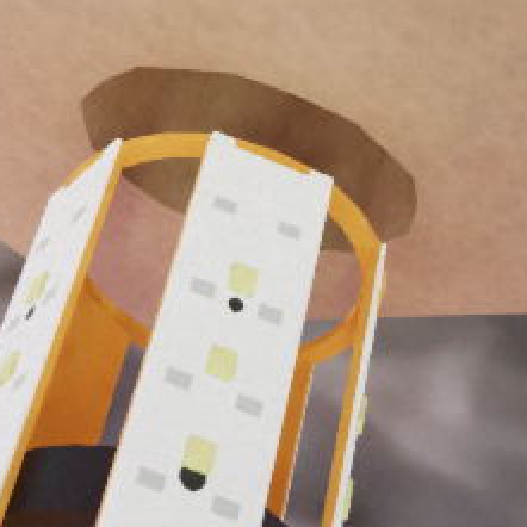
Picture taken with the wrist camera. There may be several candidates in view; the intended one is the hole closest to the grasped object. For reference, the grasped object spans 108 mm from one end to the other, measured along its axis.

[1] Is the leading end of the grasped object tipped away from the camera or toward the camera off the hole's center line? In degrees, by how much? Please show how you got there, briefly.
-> If it were straight, the grasped object would be seen about 68° from end-on
It's seen about 49° from end-on
Its tail end leans 68 - 49 = 19° toward the camera, so its leading end points away from the camera
Answer: 19° away

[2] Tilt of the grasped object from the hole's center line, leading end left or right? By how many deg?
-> 3° left

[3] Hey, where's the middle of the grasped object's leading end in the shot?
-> (216, 256)

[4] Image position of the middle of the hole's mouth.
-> (246, 165)

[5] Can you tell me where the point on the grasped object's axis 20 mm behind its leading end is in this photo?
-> (179, 394)

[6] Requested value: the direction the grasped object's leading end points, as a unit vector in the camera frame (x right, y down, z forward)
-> [0.22, -0.67, 0.71]

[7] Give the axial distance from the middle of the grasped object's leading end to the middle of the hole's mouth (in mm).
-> 13.0

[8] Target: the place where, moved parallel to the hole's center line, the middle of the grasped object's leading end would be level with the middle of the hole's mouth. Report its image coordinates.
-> (248, 159)

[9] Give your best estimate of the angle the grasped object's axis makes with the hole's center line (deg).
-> 19
